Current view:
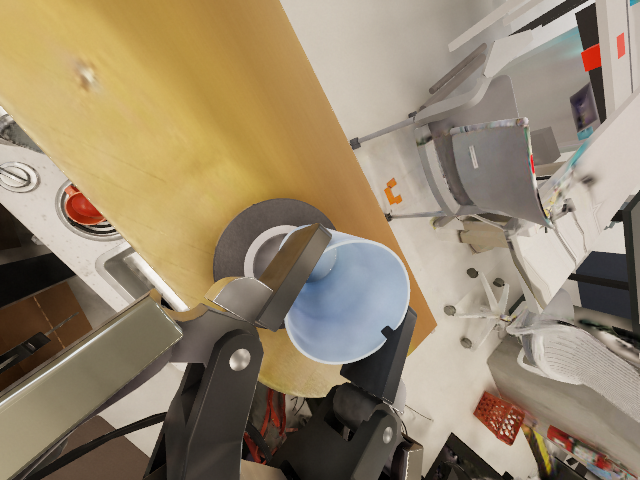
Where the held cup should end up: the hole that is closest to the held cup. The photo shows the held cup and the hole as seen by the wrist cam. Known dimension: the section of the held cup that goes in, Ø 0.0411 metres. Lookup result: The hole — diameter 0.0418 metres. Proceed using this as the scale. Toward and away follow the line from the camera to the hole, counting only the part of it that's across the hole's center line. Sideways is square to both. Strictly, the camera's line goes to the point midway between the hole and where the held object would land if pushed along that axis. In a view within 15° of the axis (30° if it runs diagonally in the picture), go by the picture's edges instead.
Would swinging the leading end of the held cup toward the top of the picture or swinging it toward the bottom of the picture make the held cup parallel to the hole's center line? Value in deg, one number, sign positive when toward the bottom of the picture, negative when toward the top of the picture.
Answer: +9
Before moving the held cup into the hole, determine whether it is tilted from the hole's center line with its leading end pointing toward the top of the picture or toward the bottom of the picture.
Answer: up
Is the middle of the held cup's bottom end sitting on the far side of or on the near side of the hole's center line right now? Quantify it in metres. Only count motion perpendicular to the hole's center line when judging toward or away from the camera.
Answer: far side, 0.0056 m
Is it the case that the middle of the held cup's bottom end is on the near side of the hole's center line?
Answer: no
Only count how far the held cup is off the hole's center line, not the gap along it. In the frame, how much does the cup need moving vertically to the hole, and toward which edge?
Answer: 13.0 mm, toward the bottom edge
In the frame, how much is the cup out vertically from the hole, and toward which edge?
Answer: 13.0 mm, toward the top edge
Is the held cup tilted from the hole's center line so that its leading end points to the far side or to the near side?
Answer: far side
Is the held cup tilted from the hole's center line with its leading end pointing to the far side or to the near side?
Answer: far side
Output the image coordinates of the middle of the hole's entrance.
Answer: (285,265)
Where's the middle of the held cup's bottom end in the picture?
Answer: (308,254)
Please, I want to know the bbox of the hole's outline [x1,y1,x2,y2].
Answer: [252, 233, 315, 296]
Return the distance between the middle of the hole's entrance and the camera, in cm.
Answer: 15.3 cm
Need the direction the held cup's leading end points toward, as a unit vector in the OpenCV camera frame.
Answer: [-0.29, -0.22, 0.93]
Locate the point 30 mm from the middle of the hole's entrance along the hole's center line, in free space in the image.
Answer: (300,276)
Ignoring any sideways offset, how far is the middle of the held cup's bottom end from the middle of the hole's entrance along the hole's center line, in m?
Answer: 0.0108 m
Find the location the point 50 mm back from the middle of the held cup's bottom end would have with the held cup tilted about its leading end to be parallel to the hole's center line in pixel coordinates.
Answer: (350,272)
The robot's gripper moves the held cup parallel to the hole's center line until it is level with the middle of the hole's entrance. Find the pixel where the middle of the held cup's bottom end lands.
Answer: (302,252)
